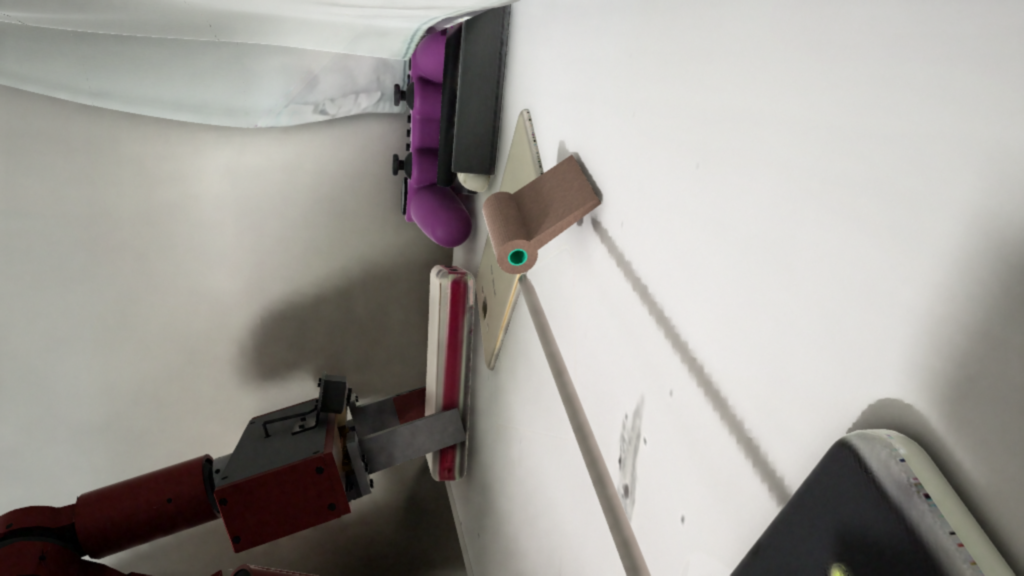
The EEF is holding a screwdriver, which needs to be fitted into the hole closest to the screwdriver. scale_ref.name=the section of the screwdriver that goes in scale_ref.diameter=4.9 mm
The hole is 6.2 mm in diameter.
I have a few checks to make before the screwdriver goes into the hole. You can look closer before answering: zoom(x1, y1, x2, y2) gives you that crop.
zoom(450, 220, 550, 320)
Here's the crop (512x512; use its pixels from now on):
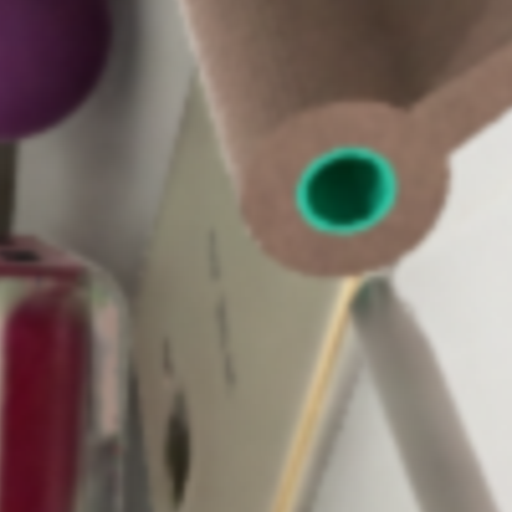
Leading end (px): (369,280)
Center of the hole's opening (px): (346,191)
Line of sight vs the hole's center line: 34.9 deg
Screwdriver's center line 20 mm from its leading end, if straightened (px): (426,447)
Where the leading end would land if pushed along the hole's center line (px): (338,187)
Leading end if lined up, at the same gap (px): (378,283)

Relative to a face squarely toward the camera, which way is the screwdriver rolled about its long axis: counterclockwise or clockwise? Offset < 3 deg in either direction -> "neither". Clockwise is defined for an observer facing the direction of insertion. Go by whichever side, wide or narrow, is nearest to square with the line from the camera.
Counterclockwise

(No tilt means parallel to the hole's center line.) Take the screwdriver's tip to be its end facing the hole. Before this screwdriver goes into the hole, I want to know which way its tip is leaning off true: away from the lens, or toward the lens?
Away from the lens

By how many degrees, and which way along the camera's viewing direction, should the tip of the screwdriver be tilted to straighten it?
4.4° toward the camera

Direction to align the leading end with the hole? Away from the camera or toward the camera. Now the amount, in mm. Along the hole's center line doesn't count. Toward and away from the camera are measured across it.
Away, 0.6 mm
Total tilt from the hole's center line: 4.6 deg
